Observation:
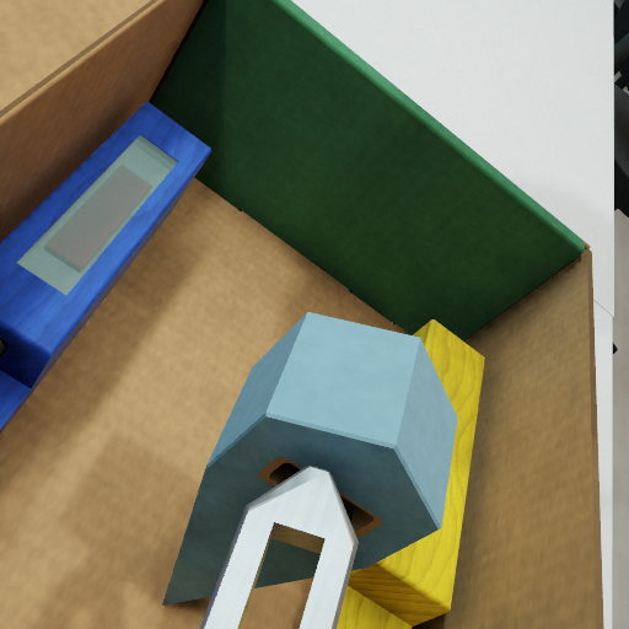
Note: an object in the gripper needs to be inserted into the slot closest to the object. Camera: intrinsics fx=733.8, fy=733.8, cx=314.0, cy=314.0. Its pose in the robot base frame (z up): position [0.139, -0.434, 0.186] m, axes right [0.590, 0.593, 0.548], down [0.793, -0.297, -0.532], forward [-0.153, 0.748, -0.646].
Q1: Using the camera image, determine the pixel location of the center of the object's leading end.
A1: (317, 474)
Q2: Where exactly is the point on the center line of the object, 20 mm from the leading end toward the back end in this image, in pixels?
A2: (284, 580)
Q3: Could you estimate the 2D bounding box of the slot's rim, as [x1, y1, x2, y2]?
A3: [264, 460, 376, 533]
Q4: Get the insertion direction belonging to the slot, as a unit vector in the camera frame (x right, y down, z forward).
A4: [0.25, -0.63, 0.73]
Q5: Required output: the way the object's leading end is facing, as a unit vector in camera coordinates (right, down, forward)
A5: [0.28, -0.73, 0.63]
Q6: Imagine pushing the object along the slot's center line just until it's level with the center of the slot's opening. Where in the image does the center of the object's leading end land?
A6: (320, 468)
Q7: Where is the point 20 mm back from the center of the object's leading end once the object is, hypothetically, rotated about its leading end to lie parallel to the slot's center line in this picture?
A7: (286, 573)
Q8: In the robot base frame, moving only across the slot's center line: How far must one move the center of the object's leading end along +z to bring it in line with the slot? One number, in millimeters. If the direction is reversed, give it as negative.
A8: -7.6
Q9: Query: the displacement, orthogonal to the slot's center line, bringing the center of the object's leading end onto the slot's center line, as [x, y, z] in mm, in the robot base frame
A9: [4.7, 2.5, -7.6]
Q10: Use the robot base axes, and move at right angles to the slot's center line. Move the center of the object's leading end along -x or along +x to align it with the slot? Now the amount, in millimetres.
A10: +x, 4.7 mm
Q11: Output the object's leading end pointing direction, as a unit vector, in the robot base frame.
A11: [-0.51, 0.85, 0.13]
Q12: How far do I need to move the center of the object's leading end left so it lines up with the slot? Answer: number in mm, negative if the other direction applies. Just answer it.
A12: -1.7
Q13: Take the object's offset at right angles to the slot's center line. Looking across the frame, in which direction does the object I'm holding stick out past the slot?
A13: To the left.
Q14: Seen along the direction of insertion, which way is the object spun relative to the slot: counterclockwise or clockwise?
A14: It's spun counterclockwise.
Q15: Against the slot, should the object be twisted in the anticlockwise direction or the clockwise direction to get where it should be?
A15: clockwise
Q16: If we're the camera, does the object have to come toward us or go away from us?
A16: away from us
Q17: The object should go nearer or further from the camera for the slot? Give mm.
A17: Further, 9.1 mm.
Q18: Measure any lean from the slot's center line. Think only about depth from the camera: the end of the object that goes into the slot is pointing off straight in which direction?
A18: Toward the camera
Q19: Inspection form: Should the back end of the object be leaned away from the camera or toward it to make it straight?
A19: The back end should be leaned 8° toward the camera.
